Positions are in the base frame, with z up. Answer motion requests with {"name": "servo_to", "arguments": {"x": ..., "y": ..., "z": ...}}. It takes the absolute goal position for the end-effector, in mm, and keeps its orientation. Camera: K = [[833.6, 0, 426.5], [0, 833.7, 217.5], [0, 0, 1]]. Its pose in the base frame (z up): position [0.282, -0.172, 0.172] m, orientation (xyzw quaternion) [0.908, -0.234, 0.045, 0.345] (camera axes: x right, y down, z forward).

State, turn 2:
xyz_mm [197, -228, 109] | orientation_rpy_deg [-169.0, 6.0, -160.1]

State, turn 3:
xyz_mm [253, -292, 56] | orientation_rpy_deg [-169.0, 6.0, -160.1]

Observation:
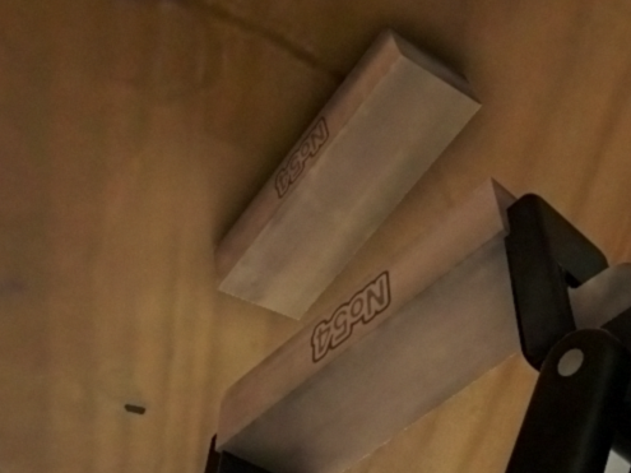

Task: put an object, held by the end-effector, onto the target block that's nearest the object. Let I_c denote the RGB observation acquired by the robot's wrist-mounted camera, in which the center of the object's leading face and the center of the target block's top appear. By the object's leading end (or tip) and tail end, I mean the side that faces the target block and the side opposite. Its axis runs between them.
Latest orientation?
[-169.0, 6.0, -160.1]

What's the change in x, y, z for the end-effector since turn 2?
[56, -64, -53]

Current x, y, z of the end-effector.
[253, -292, 56]

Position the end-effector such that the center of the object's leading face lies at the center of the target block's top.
{"name": "servo_to", "arguments": {"x": 251, "y": -291, "z": 14}}
